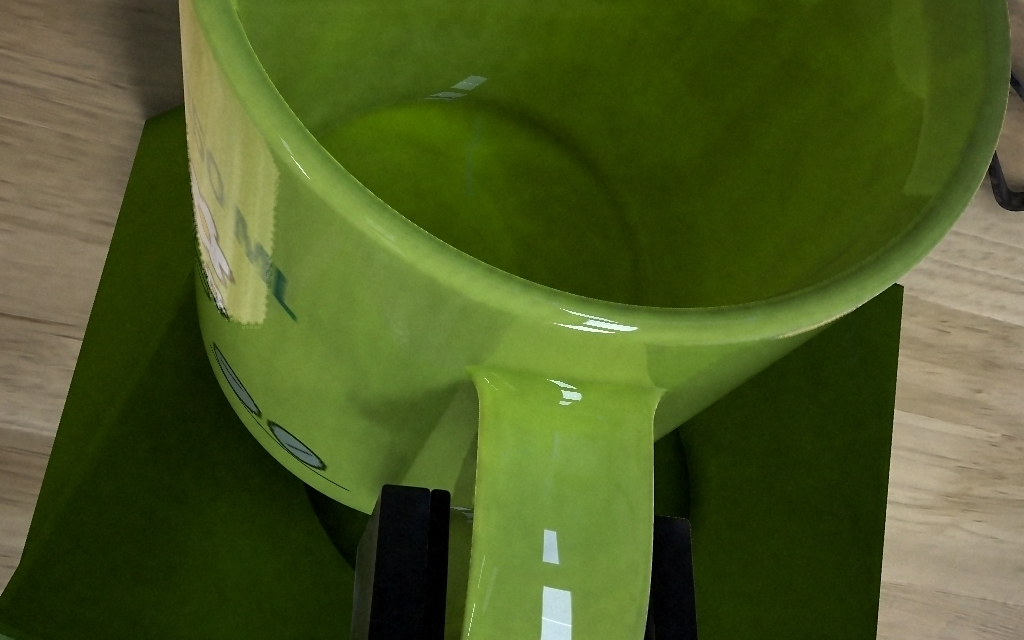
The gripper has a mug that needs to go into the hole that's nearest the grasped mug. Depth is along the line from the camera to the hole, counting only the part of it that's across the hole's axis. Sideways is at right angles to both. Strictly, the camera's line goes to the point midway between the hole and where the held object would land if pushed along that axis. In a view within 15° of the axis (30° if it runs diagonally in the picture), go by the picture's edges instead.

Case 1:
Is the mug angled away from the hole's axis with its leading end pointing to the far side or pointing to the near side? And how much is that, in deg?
11° to the far side
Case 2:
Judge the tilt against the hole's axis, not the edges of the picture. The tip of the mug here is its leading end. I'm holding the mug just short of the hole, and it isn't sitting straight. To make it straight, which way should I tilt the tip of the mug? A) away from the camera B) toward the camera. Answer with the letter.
B
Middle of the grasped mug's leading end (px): [445, 288]
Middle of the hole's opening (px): [513, 432]
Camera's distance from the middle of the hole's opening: 22.2 cm
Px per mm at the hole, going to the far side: 4.3
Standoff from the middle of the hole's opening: 32 mm
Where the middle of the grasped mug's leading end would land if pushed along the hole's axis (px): [405, 376]
